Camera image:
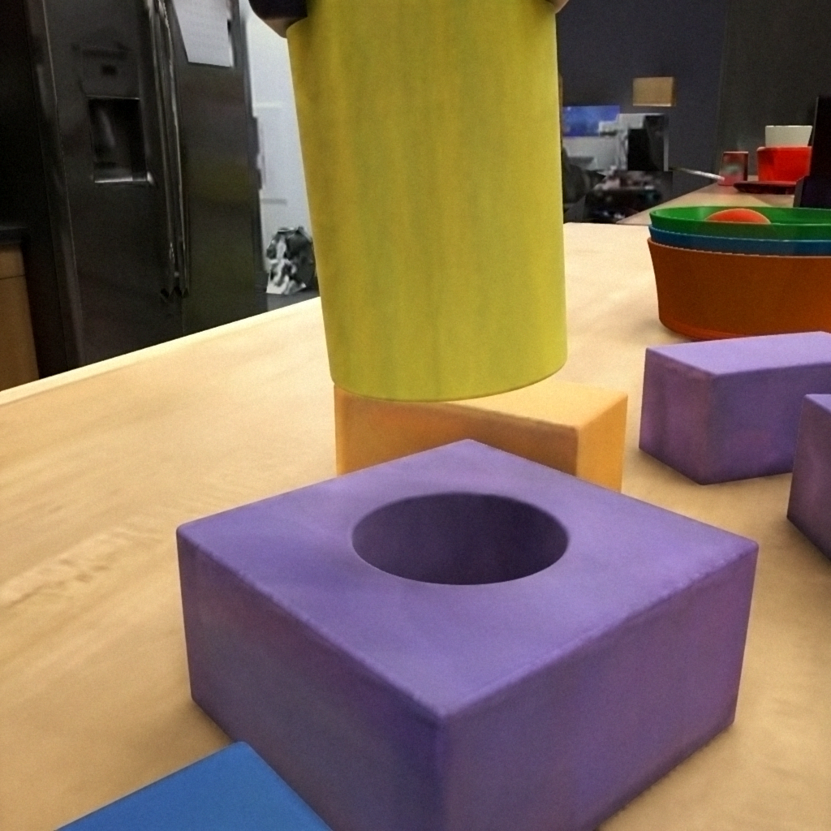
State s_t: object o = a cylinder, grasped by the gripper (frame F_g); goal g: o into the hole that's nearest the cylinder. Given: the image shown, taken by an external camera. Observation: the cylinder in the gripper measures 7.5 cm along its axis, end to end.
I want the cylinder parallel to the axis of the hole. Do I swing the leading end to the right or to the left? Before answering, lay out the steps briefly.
Leading end at [448, 365]
50 mm back along its center line: [420, 30]
If it were straight, that would be at [452, 30]
The difference has a component of 31.1 px to the left
At about 6.95 px/mm, that's 31.1 / 6.95 = 4.5 mm
Its top leans asin(4.5 / 50) = 5° that way, so its leading end points to the right
Answer: left
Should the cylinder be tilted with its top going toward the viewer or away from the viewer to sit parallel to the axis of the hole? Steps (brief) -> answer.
If it were straight, the cylinder would be seen about 76° from end-on
It's seen about 74° from end-on
Its top leans 76 - 74 = 2° toward the viewer, so its leading end points away from the viewer
Answer: away
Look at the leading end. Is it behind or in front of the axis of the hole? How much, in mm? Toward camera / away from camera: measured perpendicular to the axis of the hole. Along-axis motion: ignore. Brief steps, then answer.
Leading end at [448, 365], hole at [459, 532]
Gap along the axis ≈ 32.9 mm
Pushed straight in, it lands at [446, 549]
Its miss has a component of 17.0 px toward the viewer
Scale that way ≈ 2.49 px/mm
Offset = 17.0 / 2.49 = 6.8 mm
Answer: in front, 6.8 mm
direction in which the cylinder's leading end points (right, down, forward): [0.09, 0.94, 0.33]
